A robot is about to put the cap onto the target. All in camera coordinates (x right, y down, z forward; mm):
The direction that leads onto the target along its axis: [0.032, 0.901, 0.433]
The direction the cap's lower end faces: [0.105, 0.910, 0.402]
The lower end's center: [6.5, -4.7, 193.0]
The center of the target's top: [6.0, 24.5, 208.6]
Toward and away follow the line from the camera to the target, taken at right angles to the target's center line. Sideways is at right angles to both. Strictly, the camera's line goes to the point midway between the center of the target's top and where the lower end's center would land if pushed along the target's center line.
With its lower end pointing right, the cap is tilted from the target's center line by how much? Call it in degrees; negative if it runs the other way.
4

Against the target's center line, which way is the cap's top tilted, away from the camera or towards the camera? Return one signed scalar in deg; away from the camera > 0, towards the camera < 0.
2

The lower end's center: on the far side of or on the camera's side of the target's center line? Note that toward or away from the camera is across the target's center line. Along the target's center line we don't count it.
camera's side

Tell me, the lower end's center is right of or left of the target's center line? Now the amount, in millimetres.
1.6 mm right
